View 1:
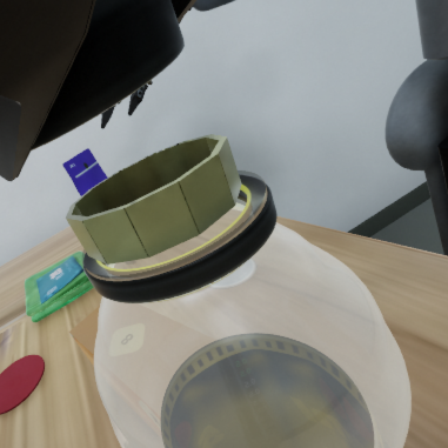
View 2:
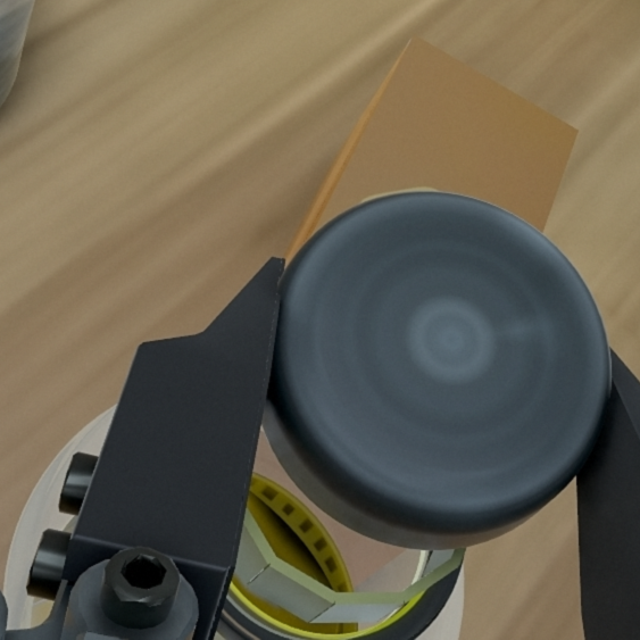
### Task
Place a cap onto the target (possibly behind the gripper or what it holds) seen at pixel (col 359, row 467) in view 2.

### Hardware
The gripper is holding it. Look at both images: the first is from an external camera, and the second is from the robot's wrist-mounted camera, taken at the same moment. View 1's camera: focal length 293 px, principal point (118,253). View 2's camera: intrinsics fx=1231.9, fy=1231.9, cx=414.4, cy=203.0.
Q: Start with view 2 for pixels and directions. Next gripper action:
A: Tilt the cap's tail end 9° to the right and 5° toward the top of the picture, pivoting on its leading end. Move the cap 1.6 mm to the left and 5.5 mm toward the bottom of the picture. Then slide it straight on.
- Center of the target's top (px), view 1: (140,175)
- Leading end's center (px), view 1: (86,101)
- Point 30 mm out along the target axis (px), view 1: (65,11)
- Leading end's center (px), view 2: (423,378)
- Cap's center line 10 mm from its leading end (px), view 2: (443,349)
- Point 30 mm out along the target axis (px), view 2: (456,376)
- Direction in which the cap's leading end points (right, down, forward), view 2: [-0.23, 0.44, 0.87]
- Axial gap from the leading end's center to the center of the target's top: 17.2 mm
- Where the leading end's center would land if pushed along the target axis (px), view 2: (371,428)
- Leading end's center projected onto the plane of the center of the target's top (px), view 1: (123,178)
